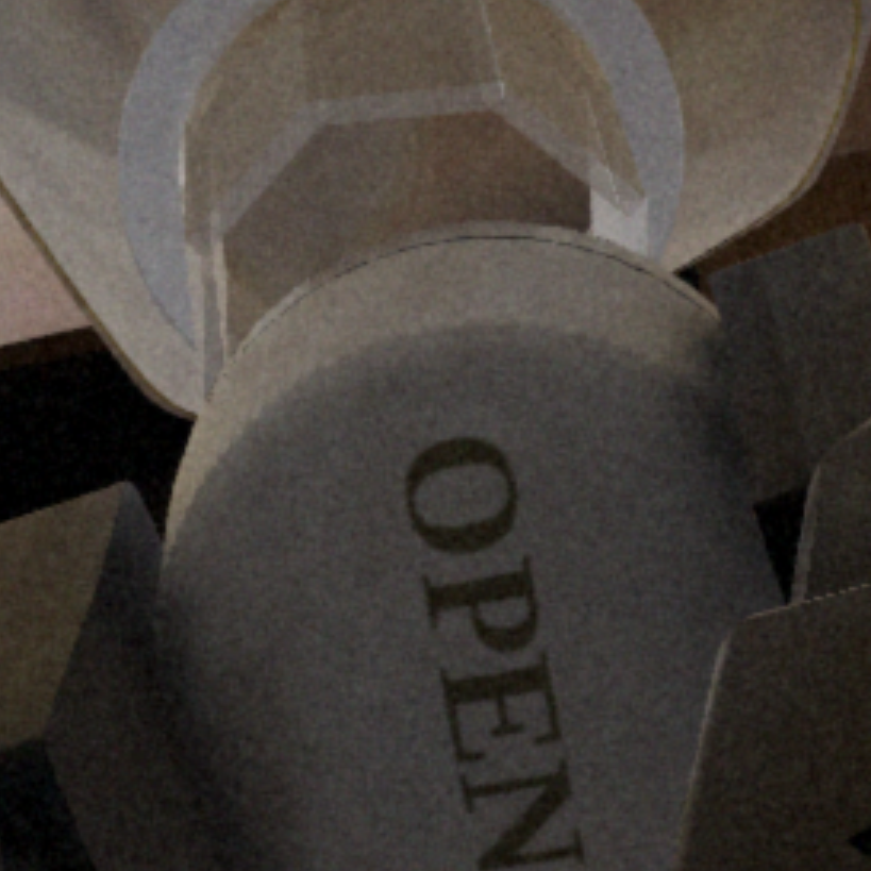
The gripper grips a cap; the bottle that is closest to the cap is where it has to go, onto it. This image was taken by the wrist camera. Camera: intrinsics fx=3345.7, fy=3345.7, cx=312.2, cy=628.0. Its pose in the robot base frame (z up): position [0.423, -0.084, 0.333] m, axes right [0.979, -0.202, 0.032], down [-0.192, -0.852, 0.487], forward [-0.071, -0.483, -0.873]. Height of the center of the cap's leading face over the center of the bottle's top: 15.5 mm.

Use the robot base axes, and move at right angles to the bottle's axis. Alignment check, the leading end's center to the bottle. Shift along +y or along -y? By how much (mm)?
5.5 mm +y
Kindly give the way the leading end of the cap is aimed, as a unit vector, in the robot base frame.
[0.04, -0.21, -0.98]
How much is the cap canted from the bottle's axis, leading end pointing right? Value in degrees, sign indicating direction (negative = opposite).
3
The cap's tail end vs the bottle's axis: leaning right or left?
left
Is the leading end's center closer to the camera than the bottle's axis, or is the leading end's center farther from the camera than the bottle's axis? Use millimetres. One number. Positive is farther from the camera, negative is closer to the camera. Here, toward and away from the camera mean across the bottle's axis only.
5.4
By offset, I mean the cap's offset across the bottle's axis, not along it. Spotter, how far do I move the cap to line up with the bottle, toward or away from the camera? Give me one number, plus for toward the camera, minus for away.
+5.4 mm
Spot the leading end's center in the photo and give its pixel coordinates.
(489, 531)
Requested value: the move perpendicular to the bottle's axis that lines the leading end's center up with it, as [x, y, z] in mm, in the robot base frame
[-1.5, 5.5, 0.0]
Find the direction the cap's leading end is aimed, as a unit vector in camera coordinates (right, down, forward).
[0.05, -0.30, 0.95]
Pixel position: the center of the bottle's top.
(420, 309)
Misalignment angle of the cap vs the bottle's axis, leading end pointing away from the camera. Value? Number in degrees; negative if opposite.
12
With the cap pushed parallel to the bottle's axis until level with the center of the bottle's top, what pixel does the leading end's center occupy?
(467, 396)
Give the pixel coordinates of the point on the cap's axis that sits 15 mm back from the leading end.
(490, 623)
